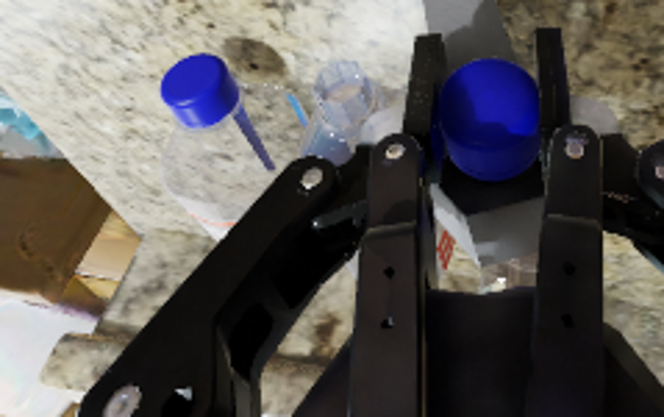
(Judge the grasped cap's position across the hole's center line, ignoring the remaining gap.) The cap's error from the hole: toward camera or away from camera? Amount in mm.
Toward camera, 1.5 mm.
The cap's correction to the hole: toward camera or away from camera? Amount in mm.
Away from camera, 1.5 mm.
